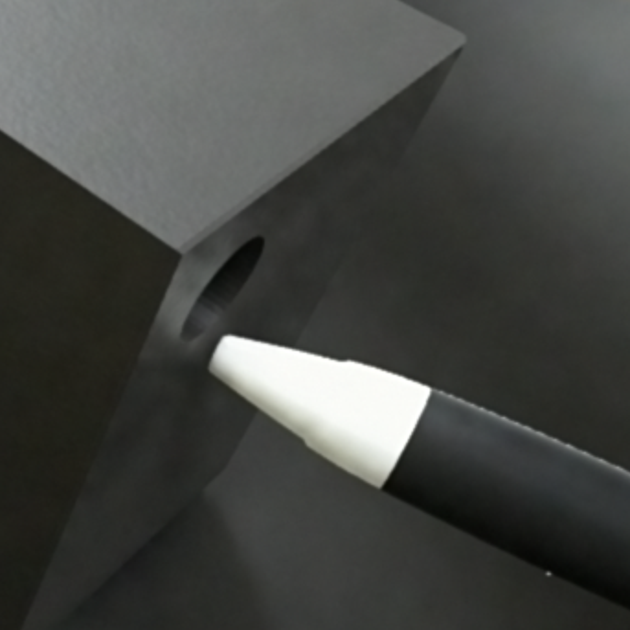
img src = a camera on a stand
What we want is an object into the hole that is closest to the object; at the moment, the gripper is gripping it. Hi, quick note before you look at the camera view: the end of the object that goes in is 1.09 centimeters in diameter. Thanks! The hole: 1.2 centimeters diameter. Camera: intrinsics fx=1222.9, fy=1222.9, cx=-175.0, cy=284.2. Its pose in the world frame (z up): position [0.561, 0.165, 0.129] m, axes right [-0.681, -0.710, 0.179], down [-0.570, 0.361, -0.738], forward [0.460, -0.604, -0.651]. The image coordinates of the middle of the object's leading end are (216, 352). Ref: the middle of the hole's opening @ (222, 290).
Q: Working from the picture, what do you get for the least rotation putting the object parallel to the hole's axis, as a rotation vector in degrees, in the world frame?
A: [0, -5, -12]

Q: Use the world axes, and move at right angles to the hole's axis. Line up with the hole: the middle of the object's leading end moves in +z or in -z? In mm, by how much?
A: +z, 8.9 mm

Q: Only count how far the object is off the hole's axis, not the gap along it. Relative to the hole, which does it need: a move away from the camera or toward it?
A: toward

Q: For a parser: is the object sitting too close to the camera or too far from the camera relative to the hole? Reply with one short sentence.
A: It is too far from the camera.

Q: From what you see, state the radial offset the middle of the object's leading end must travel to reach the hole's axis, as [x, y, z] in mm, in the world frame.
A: [0.0, 3.4, 8.9]

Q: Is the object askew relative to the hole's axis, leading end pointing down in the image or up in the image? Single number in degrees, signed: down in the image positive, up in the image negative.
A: 11

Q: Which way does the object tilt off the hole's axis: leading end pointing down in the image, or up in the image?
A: Down

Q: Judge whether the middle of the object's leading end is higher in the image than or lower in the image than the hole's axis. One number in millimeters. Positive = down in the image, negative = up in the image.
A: 5.1

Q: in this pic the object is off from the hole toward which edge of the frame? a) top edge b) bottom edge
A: b

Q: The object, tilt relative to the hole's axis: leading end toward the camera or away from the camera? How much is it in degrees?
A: Toward, 6 deg

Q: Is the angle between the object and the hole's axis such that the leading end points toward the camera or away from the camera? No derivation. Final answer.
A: Toward
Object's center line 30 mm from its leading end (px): (537, 499)
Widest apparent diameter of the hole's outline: 133 px
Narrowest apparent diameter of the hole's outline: 30 px
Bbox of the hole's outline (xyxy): [180, 235, 264, 343]
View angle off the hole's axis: 77 deg
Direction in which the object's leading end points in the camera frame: [-0.83, -0.41, 0.38]
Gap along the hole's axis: 1.4 mm
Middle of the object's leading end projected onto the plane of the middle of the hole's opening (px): (204, 344)
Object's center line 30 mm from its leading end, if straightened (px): (502, 558)
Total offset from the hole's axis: 9.5 mm
